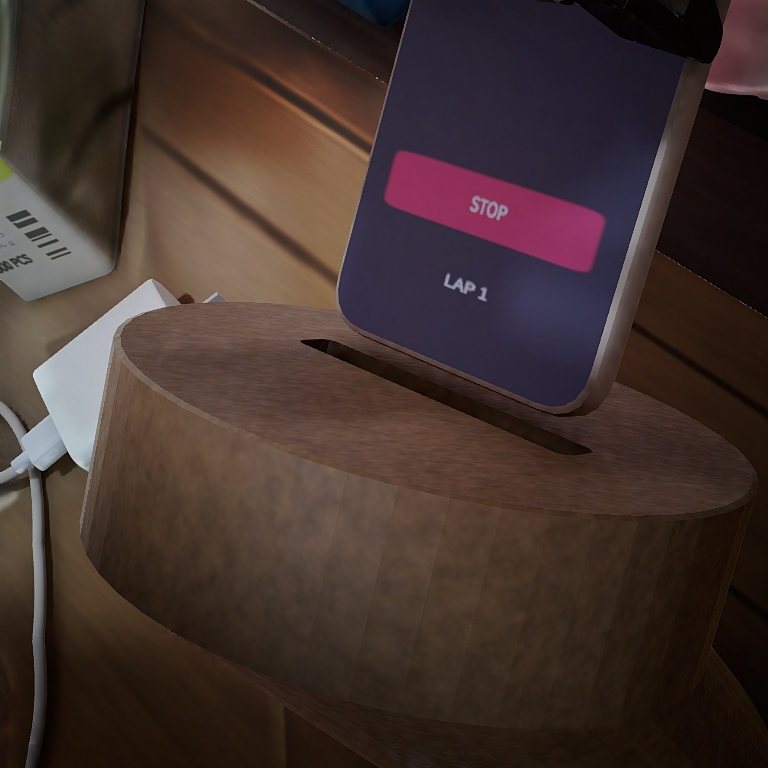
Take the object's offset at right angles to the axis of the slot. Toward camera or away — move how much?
8.0 mm toward the camera.

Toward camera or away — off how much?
8.0 mm away from the camera.

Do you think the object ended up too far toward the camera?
No

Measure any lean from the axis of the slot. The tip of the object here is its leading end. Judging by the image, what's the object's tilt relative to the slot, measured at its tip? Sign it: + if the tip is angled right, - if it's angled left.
-2°

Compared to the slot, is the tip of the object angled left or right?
Left.

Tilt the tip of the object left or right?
Right

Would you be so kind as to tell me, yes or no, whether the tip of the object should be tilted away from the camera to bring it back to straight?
Yes

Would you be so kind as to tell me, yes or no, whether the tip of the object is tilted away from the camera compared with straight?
No

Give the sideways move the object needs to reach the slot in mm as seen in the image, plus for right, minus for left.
-2.8 mm

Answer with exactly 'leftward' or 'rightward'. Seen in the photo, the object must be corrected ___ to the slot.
leftward

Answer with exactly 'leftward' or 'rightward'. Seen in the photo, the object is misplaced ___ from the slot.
rightward
